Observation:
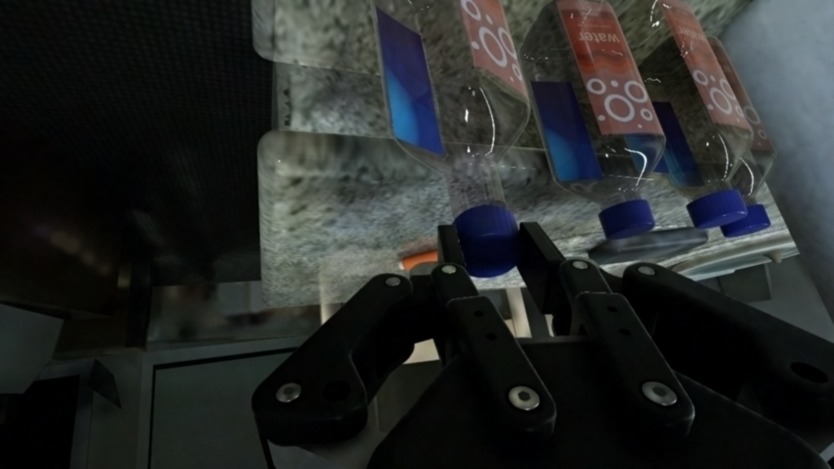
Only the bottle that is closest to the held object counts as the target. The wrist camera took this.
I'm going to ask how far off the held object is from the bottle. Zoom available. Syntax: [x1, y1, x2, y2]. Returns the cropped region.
[440, 170, 560, 290]
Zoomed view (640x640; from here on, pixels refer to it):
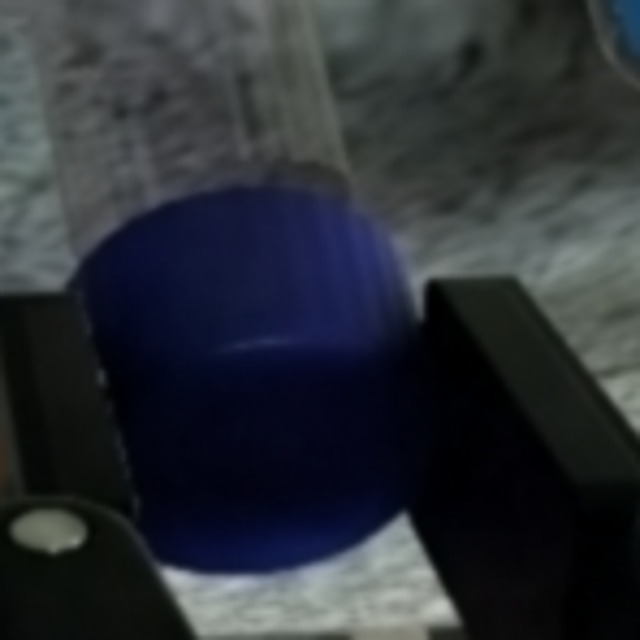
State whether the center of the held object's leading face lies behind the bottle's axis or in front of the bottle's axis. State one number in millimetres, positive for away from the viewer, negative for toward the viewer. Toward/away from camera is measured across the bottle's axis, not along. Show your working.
Leading end at [230, 323], bottle at [208, 220]
Gap along the axis ≈ 10.6 mm
Pushed straight on, it lands at [206, 210]
Its miss has a component of 10.7 px toward the viewer
Scale that way ≈ 3.95 px/mm
Offset = 10.7 / 3.95 = 2.7 mm
=> -2.7
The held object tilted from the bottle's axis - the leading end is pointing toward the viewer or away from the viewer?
away
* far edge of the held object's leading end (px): [255, 441]
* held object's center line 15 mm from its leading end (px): [257, 450]
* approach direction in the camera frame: [-0.15, -0.94, 0.32]
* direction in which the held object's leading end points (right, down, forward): [-0.03, -0.70, 0.72]
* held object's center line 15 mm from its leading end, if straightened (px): [265, 490]
